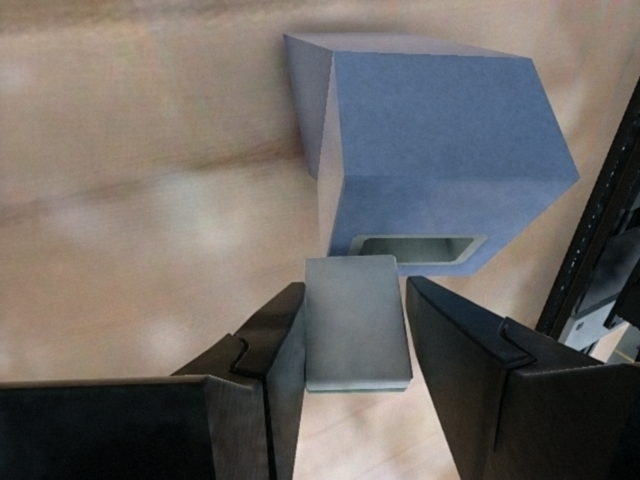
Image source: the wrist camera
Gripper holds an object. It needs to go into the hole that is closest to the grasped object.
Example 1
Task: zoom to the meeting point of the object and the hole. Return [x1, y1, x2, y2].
[230, 100, 610, 480]
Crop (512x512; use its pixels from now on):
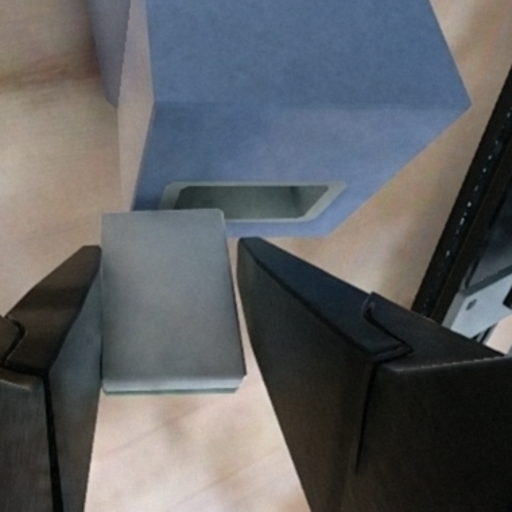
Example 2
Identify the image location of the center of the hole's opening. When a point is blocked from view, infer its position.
[246, 203]
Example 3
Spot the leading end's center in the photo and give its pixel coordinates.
[160, 221]
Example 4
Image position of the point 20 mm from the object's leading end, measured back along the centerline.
[166, 312]
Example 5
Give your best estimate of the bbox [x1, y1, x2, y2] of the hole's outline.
[168, 185, 332, 219]
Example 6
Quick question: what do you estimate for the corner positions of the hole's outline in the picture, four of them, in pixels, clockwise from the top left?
[182, 185], [332, 185], [301, 218], [168, 219]
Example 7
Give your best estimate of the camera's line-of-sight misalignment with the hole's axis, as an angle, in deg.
66
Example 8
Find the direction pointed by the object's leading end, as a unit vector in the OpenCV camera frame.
[-0.02, -0.83, 0.56]
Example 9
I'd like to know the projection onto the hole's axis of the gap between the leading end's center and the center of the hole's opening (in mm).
3
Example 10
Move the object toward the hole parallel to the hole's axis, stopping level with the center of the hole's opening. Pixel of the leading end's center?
[159, 210]
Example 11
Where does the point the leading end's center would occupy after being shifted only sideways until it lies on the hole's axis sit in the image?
[248, 215]
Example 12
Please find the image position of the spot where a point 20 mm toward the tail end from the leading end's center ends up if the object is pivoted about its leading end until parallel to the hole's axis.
[168, 316]
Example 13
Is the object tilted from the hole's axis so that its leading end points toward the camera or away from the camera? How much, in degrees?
8° away
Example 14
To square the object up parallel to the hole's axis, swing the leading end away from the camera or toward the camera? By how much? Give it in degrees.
8° toward
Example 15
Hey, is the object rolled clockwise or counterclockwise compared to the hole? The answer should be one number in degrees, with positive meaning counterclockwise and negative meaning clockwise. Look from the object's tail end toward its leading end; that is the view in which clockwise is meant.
+5
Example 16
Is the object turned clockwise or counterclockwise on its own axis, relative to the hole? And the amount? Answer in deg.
5° counterclockwise
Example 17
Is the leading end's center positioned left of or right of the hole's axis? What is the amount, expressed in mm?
18 mm left
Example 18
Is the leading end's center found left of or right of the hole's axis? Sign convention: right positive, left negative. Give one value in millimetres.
-18
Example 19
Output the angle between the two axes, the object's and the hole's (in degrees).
8
